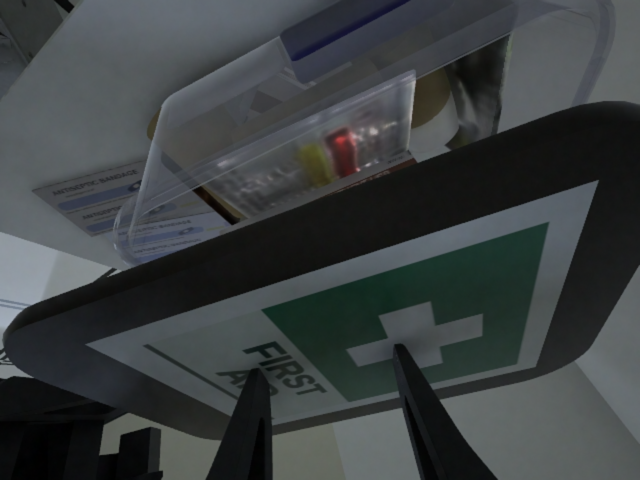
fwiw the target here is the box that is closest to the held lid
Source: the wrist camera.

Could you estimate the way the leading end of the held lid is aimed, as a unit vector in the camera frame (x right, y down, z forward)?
[-0.08, -0.67, 0.74]

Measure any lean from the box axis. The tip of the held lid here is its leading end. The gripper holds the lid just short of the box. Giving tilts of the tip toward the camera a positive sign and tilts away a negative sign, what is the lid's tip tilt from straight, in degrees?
-13°

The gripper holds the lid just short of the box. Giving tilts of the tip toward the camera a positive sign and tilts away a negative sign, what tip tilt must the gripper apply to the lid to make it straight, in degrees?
+13°

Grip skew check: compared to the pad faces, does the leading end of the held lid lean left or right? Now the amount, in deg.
0°

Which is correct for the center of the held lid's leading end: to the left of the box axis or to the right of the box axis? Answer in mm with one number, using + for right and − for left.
-29.0

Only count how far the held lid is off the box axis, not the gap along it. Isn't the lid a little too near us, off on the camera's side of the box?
No

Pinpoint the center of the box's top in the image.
(368, 230)

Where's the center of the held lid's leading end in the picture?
(338, 347)

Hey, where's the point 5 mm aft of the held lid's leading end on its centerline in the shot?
(340, 360)

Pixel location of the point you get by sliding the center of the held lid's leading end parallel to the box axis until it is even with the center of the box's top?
(310, 254)

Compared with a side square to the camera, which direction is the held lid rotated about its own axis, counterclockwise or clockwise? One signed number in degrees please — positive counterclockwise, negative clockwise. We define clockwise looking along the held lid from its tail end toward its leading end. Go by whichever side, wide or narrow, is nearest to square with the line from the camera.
14
